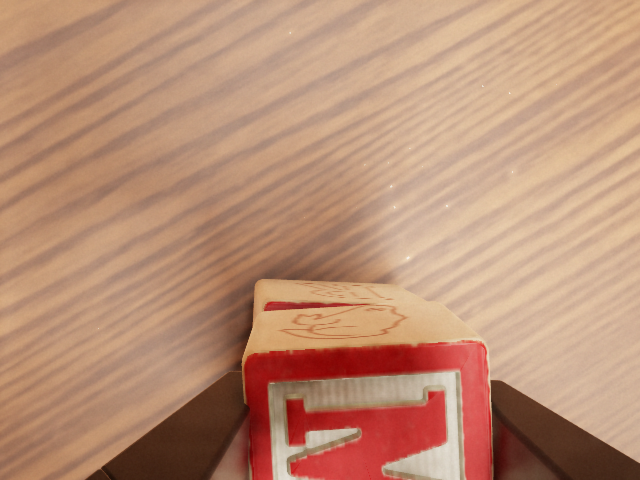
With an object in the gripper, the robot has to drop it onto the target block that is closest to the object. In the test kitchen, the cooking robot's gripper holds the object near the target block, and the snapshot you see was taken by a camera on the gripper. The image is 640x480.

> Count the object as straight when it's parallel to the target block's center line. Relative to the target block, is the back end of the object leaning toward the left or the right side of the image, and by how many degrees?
Toward the left side, 6 degrees
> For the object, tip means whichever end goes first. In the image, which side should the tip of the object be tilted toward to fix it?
Left
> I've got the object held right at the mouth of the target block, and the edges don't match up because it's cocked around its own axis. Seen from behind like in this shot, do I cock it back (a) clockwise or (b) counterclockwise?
a
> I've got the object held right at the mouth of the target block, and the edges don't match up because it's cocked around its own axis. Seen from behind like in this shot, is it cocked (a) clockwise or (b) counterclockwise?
b
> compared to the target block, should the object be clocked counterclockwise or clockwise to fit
clockwise
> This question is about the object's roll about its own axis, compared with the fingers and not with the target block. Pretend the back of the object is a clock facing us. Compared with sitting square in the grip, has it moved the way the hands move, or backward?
It has moved backward, 5°.
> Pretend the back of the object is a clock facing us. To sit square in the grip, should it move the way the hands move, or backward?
It should move the way the hands move, 5°.
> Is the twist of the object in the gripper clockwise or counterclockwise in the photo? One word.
counterclockwise
